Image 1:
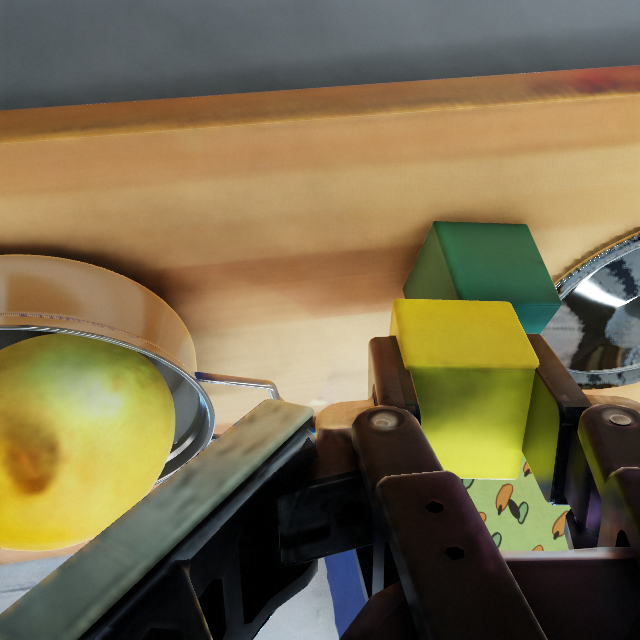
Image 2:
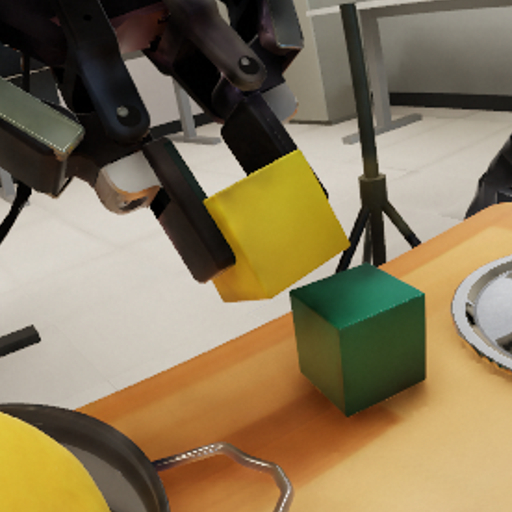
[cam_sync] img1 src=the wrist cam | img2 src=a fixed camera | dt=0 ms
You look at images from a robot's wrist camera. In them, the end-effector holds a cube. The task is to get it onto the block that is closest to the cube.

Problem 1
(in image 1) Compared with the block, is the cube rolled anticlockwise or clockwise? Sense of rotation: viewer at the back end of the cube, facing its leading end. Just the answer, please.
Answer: anticlockwise

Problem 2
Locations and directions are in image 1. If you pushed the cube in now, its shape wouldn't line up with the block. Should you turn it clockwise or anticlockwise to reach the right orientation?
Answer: Turn it clockwise.

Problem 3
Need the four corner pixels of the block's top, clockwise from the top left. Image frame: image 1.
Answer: (461, 302), (565, 303), (516, 368), (423, 369)

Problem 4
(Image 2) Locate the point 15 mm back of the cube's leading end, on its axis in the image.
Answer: (259, 228)

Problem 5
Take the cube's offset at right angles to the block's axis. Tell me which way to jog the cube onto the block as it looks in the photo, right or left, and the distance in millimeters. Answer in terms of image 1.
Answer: Right, 12.7 millimeters

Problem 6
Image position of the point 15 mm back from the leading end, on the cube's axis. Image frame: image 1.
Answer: (454, 388)

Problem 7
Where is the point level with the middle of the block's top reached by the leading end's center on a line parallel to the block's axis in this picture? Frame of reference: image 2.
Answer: (289, 304)

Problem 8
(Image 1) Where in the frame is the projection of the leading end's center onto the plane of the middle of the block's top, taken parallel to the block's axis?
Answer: (435, 324)

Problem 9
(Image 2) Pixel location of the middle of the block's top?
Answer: (355, 291)

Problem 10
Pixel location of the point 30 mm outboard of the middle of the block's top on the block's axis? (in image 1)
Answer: (527, 436)

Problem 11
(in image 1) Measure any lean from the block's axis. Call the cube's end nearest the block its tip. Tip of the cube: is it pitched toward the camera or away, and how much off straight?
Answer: Away, 24.0°

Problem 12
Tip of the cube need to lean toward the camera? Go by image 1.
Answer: Yes

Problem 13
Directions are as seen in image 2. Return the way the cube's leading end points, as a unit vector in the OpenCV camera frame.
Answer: [0.48, 0.88, 0.00]

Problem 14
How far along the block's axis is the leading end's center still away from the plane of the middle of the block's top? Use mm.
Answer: 8.9 mm

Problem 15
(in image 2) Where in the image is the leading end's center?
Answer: (285, 276)

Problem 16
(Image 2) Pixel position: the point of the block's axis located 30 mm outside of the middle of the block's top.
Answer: (345, 190)

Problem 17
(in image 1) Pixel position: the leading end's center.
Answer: (443, 352)

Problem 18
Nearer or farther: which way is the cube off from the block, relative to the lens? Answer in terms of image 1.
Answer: Nearer

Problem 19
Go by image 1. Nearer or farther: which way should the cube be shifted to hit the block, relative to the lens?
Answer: Farther

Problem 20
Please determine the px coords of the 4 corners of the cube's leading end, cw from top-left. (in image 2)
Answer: (223, 304), (297, 257), (352, 245), (270, 300)

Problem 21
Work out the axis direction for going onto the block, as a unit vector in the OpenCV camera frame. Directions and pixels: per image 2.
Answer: [0.21, 0.93, 0.31]

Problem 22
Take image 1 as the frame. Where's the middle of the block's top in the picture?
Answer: (491, 337)
